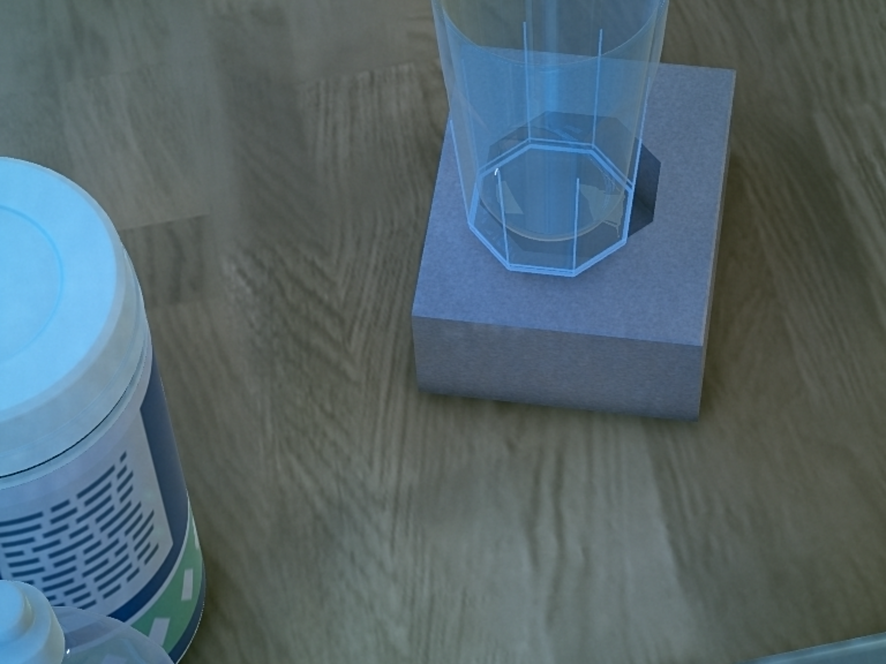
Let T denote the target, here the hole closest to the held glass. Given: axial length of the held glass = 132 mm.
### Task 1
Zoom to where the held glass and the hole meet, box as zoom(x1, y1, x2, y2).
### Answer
zoom(330, 0, 850, 520)
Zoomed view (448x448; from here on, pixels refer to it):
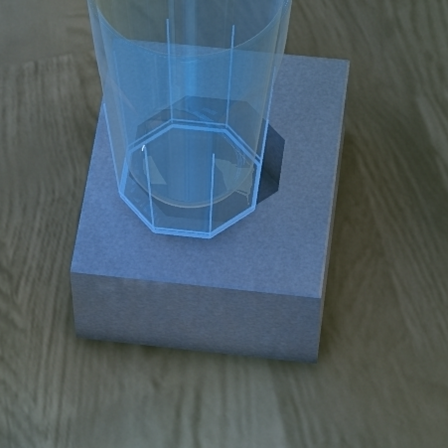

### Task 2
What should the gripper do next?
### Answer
Shift the held glass 7 mm to the right and 15 mm away from the viewer. Then slide it straight in.

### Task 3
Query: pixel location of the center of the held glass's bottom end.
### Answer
(190, 181)

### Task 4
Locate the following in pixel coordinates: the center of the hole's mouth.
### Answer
(207, 157)

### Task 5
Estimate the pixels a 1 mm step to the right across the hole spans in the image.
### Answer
2.3

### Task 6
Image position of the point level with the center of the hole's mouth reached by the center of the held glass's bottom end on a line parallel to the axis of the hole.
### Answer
(190, 185)
